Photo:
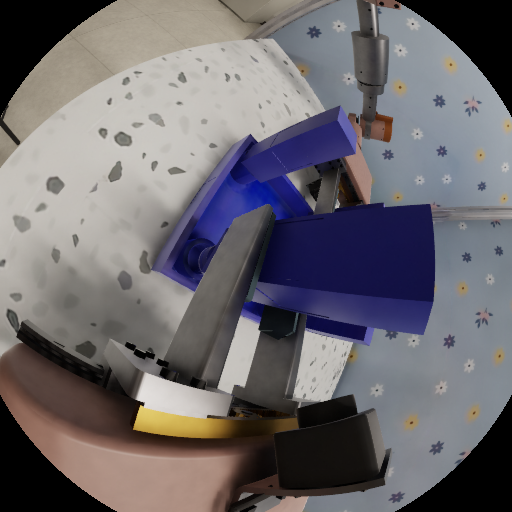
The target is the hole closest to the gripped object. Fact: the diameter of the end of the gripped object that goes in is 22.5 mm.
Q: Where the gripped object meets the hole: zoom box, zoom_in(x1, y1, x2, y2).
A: zoom_in(140, 170, 280, 310)
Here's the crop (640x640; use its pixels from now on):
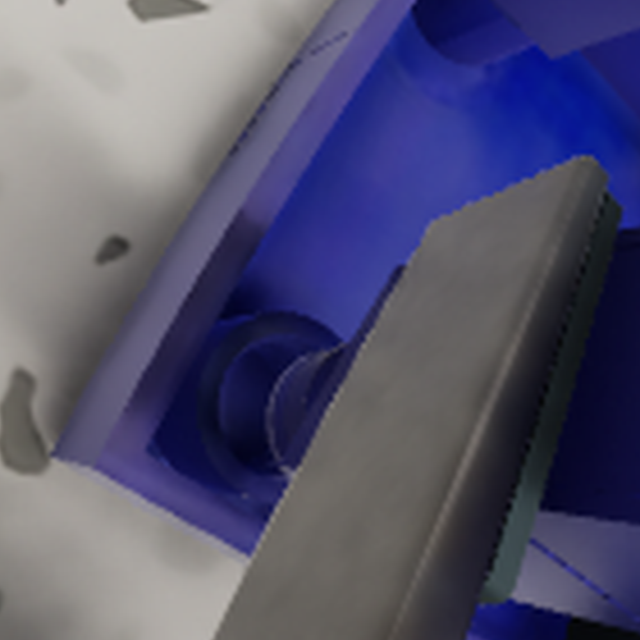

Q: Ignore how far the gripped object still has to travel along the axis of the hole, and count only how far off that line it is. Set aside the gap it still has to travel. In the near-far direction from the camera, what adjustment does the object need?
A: Move it farther from the camera.

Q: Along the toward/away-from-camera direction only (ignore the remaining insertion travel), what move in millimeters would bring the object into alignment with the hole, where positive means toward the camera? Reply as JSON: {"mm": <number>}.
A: {"mm": -3}

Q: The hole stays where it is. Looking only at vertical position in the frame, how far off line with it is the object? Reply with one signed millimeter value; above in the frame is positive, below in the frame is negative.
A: -2 mm

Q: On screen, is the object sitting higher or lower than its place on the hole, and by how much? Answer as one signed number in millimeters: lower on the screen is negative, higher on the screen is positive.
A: -2 mm

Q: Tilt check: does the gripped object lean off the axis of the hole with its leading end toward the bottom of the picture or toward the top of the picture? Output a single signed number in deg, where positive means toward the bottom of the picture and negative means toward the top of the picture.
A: -1

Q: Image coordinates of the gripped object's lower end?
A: [323, 420]

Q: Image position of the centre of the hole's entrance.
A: [285, 407]

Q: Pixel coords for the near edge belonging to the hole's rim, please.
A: [217, 404]

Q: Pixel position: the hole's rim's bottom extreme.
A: [282, 481]

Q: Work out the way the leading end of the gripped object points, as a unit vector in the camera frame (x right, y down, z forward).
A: [-0.67, -0.01, 0.74]

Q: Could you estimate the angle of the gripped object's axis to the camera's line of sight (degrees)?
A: 29

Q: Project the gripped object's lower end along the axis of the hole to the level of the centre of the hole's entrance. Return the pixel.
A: [271, 417]
